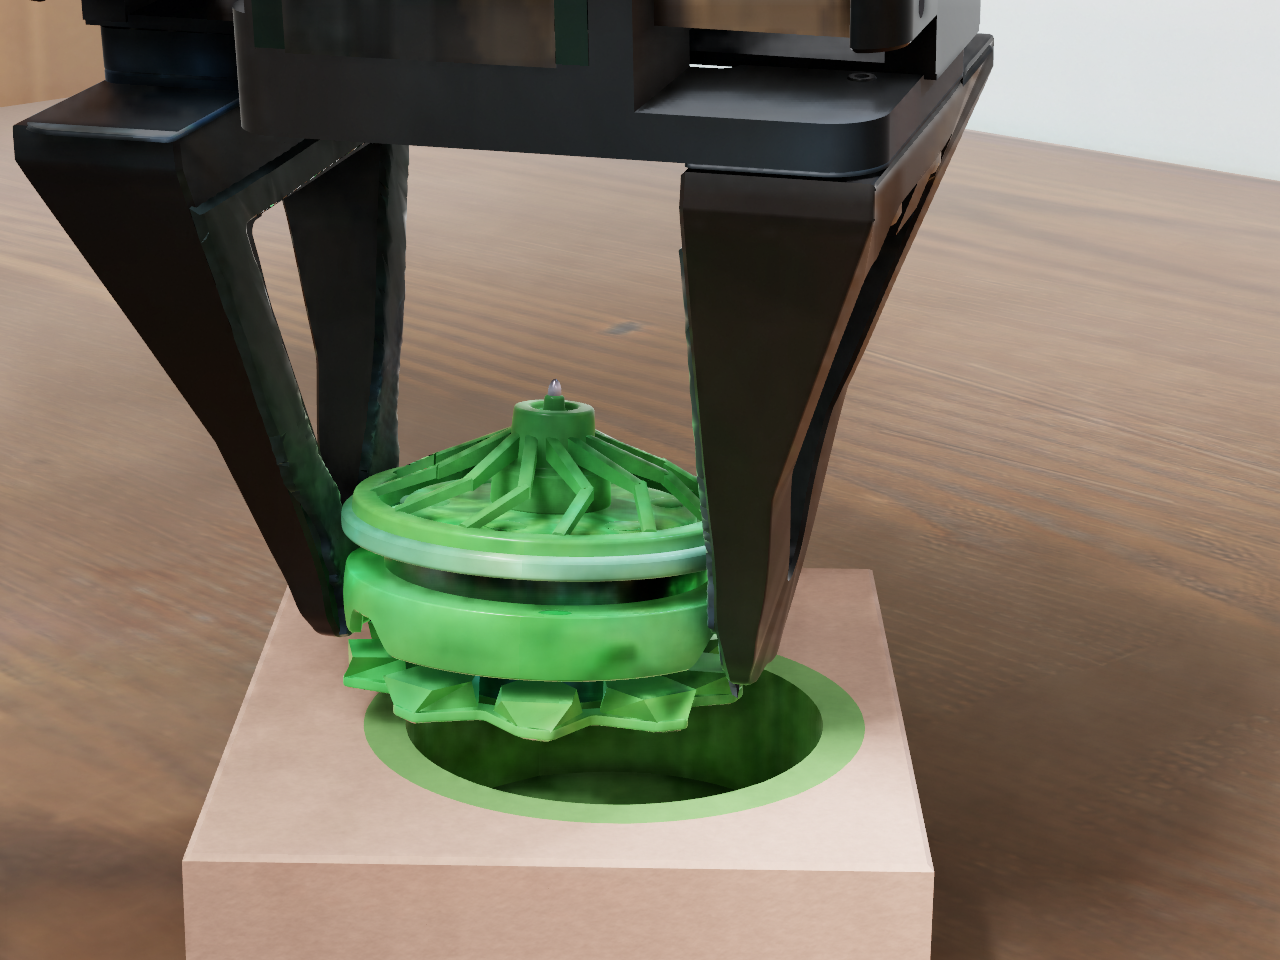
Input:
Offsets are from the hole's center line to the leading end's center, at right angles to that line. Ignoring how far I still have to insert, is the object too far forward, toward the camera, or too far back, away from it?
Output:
It's too far back.
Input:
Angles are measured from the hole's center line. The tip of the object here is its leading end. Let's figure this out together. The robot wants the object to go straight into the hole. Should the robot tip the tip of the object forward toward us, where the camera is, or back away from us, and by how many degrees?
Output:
Back away from us, 6 degrees.
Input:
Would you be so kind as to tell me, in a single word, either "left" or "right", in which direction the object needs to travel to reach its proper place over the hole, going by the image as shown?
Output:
right
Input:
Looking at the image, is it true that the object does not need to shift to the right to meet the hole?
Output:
No
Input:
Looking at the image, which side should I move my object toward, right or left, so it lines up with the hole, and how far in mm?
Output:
Right, 8.9 mm
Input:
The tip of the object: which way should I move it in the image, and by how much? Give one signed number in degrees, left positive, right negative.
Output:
-2°
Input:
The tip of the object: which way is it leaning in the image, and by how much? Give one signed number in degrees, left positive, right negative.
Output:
2°
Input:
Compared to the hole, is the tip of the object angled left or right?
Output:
Left.
